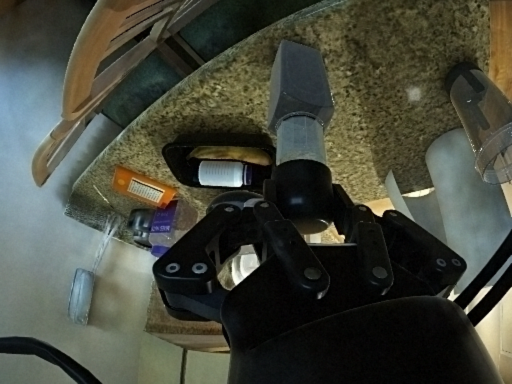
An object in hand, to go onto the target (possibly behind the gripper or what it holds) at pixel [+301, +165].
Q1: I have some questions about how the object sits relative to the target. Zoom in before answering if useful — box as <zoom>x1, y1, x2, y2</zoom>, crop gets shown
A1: <zoom>230, 110, 360, 240</zoom>
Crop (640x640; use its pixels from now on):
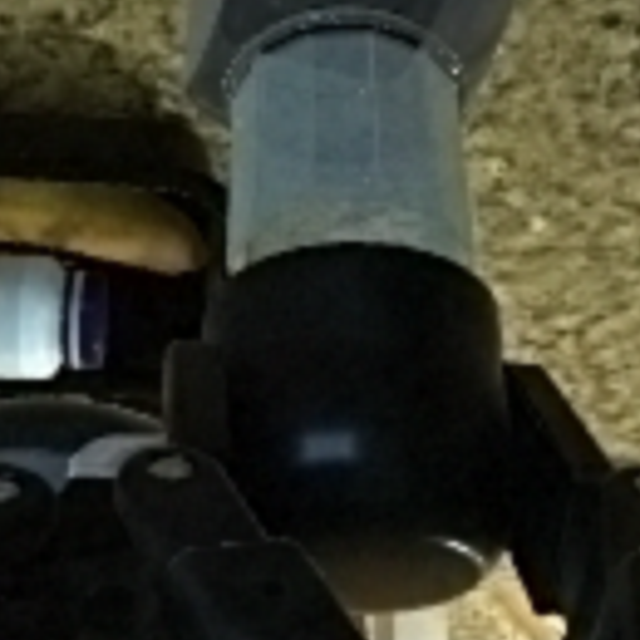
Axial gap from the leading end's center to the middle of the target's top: 10.1 mm
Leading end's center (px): [352, 326]
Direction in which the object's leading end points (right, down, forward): [0.08, -0.89, 0.44]
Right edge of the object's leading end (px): [499, 325]
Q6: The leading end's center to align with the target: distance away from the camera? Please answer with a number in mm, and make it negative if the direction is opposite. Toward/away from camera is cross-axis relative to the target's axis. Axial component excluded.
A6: 0.4
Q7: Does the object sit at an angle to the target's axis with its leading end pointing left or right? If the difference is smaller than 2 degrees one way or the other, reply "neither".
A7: neither
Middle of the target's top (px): [352, 274]
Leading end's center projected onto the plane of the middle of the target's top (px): [351, 273]
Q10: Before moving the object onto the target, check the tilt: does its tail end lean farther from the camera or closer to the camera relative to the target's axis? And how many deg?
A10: Farther, 3 degrees
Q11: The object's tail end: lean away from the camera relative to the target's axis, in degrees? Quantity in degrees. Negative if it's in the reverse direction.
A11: 3
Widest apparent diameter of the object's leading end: 295 px
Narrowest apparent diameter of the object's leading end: 152 px
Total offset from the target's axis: 0.4 mm
